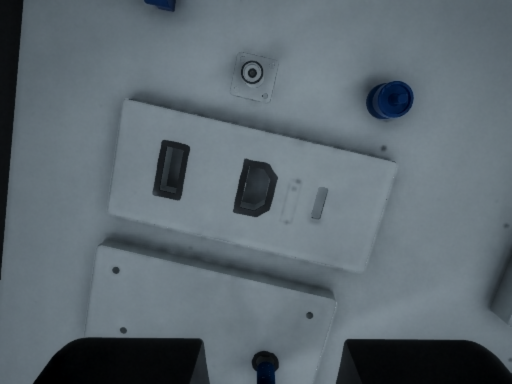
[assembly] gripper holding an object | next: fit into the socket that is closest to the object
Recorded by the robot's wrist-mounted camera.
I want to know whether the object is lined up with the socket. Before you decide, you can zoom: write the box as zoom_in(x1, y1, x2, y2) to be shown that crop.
zoom_in(210, 284, 310, 384)
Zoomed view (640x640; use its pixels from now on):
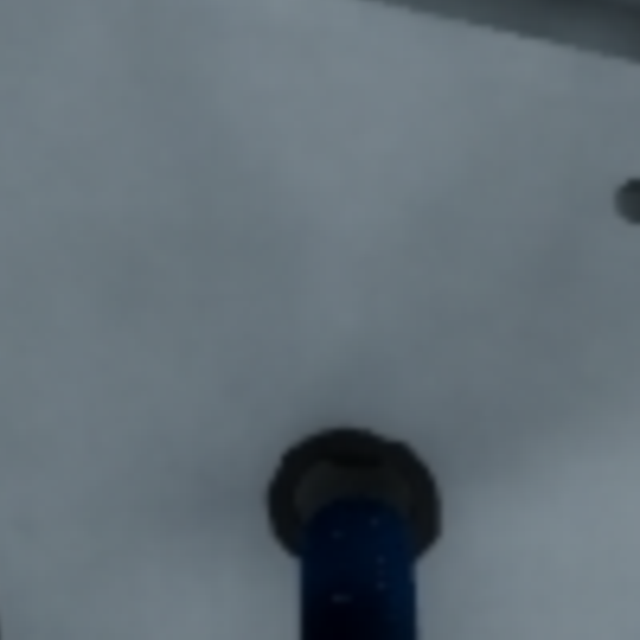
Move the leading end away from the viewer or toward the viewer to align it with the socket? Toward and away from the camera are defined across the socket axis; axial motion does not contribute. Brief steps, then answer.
Leading end at (355,540), socket at (353,506)
Gap along the axis ≈ 1.2 mm
Pushed straight in, it lands at (356,529)
Its miss has a component of 23.4 px away from the viewer
Scale that way ≈ 11.96 px/mm
Offset = 23.4 / 11.96 = 2.0 mm
Final answer: toward
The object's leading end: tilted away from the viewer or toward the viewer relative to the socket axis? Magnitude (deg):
away, 1°
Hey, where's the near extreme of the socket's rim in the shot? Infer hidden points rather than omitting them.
(354,452)
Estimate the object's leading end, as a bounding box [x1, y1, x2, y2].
[299, 490, 412, 590]
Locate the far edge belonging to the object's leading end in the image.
(354,591)
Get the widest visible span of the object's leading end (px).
113 px
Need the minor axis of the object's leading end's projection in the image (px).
100 px
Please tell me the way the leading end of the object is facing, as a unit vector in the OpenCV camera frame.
[0.02, -0.18, 0.98]
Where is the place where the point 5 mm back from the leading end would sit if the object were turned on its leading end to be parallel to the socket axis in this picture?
(354,589)
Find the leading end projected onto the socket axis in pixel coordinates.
(353,517)
